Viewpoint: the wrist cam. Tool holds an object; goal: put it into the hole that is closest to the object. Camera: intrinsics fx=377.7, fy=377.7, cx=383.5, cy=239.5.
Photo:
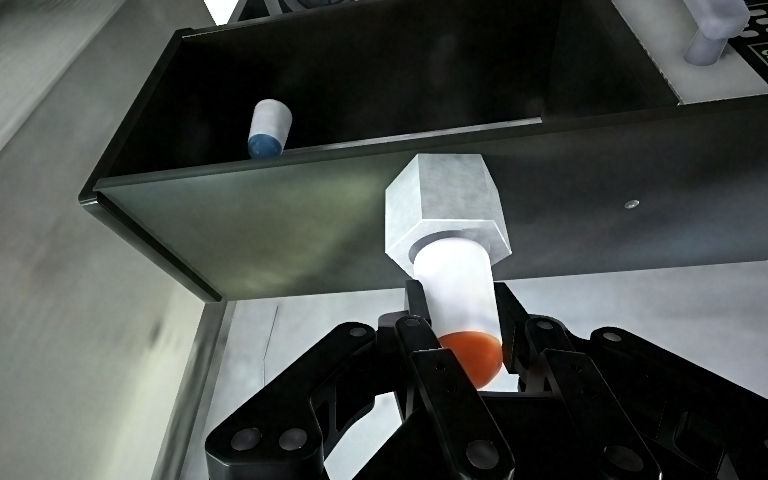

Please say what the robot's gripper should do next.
Swing the object's back end 8 degrees away from the camera, pivoting on its leading end. Shift the object 5.0 mm away from the camera. Then guide it straight in.
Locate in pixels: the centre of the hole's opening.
(448, 253)
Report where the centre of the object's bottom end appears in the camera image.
(450, 259)
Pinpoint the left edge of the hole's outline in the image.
(408, 257)
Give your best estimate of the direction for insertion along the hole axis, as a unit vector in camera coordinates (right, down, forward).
[0.00, -0.83, 0.56]
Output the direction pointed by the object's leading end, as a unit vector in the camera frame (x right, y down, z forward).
[0.00, -0.74, 0.68]
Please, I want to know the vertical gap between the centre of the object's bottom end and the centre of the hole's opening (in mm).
6.3 mm
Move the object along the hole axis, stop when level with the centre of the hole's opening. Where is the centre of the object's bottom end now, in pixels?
(448, 248)
